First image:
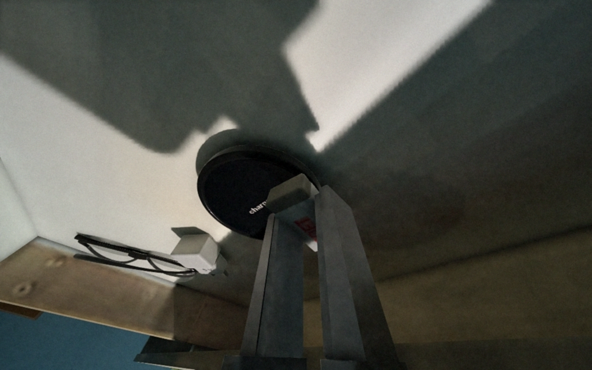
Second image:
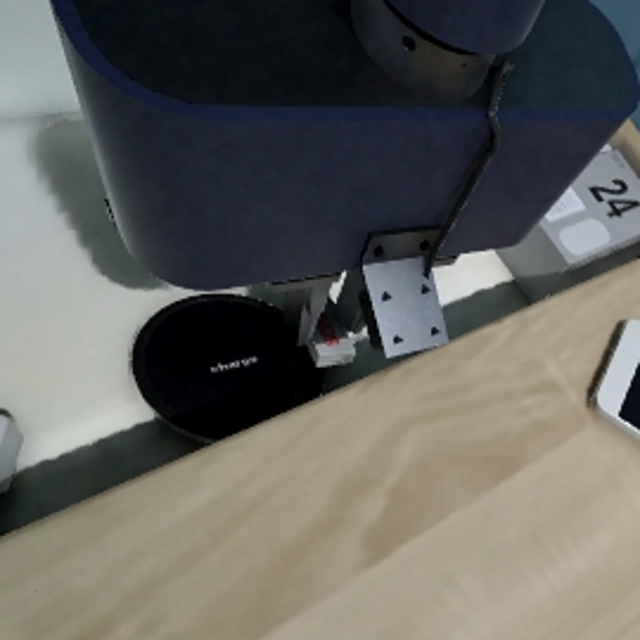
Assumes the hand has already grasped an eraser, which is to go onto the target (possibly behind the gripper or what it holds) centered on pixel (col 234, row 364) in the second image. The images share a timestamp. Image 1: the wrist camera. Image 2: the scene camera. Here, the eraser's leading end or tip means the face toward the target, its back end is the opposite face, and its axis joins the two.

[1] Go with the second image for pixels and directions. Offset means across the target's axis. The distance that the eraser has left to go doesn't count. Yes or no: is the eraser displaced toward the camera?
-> No

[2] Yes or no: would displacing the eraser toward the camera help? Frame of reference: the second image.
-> Yes

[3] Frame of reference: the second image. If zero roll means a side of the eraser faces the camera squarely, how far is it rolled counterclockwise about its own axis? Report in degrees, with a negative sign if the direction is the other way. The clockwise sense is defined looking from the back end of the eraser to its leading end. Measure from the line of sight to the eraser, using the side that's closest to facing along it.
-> 29

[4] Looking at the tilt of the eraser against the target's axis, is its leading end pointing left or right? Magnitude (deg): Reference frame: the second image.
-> 1 degree left

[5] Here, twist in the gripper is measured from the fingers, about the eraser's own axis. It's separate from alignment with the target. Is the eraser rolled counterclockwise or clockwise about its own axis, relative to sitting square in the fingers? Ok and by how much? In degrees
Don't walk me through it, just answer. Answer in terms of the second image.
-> 3 degrees clockwise

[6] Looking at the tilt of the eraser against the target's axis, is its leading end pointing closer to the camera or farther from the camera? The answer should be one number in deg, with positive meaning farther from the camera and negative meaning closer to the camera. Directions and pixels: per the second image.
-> -3
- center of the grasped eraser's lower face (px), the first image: (309, 207)
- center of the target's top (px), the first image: (259, 206)
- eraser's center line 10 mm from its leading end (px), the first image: (308, 222)
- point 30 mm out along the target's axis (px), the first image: (245, 245)
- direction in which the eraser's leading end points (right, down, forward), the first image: [0.10, -0.59, 0.80]
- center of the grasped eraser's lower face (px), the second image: (320, 334)
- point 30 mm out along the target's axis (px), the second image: (232, 334)
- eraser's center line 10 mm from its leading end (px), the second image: (323, 323)
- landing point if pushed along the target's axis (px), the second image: (317, 352)
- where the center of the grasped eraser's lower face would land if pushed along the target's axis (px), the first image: (310, 183)

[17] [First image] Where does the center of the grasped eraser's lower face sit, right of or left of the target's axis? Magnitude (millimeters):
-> 28.3 mm right

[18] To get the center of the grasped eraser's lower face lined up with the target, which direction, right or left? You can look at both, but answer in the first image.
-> left

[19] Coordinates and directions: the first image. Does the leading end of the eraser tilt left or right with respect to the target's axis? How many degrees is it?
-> 0 degrees

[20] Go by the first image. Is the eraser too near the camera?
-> Yes

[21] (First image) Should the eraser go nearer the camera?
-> No
